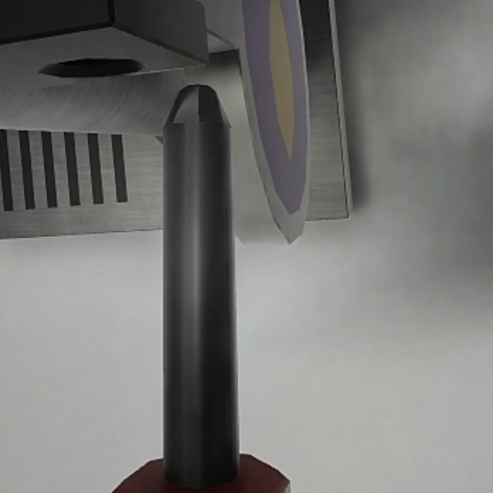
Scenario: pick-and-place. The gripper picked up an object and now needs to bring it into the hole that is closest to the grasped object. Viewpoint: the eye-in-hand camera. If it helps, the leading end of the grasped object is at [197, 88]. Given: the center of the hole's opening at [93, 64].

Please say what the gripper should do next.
Swing the object's rear end 5° right and 9° to the far side, pivoting on its leading end. Move the object 9.2 mm left and 1.2 mm to the near side. Then guide it straight in.

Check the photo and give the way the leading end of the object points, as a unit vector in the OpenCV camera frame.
[-0.03, -0.98, 0.17]

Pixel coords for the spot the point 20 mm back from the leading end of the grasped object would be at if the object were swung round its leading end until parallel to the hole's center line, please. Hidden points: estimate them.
[216, 298]

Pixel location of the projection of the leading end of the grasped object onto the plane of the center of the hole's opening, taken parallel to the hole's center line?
[195, 60]
